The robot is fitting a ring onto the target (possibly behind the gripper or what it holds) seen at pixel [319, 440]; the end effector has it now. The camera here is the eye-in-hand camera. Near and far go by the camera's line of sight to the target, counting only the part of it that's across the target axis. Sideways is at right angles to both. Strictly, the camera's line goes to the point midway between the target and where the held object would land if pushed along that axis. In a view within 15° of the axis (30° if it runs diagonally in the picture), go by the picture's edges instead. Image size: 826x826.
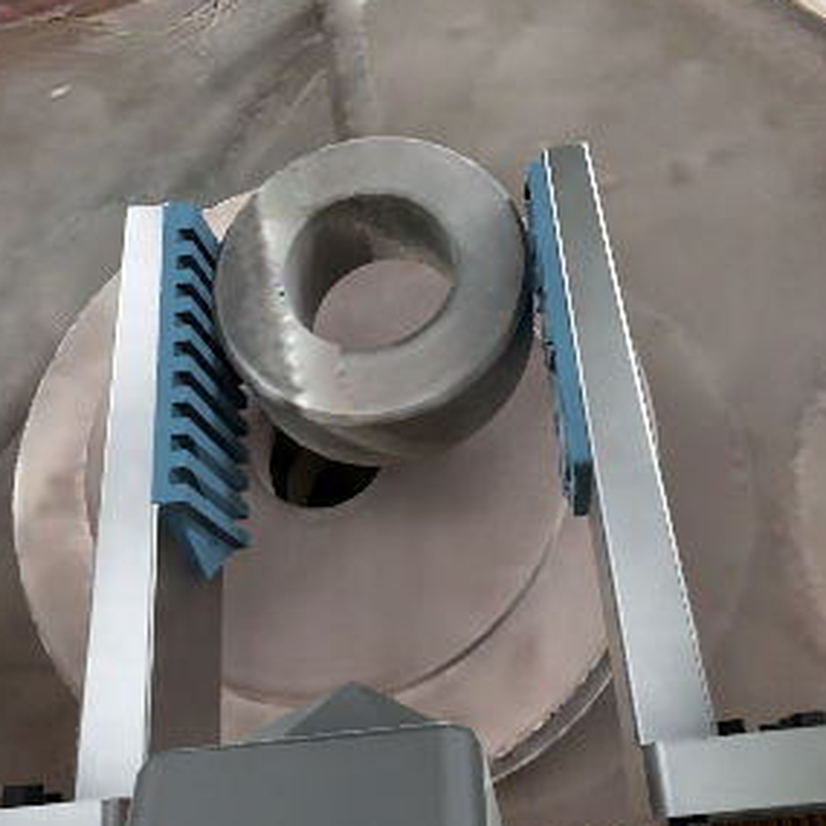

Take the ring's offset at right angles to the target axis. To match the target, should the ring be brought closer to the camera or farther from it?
Closer
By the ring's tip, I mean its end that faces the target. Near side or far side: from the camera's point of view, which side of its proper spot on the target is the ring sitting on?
Far side
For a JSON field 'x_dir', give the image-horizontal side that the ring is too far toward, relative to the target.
right
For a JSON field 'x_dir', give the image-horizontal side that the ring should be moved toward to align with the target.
left
